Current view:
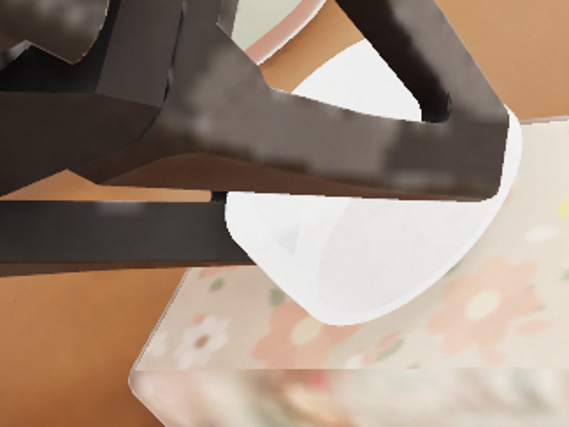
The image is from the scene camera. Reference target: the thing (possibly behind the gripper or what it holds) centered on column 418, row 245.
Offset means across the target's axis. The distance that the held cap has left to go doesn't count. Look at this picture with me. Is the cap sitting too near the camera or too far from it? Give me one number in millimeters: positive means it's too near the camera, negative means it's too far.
-1 mm
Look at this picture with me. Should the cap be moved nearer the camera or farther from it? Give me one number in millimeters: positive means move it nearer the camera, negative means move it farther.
+1 mm
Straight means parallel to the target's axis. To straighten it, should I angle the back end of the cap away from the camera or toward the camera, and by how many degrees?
Toward the camera, 6 degrees
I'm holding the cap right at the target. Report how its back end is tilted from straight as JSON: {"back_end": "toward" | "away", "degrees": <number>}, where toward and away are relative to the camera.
{"back_end": "away", "degrees": 6}
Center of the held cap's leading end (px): (410, 215)
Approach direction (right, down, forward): [0.64, 0.59, 0.49]
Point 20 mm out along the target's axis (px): (350, 163)
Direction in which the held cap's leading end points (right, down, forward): [0.74, 0.57, 0.36]
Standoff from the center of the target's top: 5 mm
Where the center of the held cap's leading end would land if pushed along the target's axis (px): (425, 233)
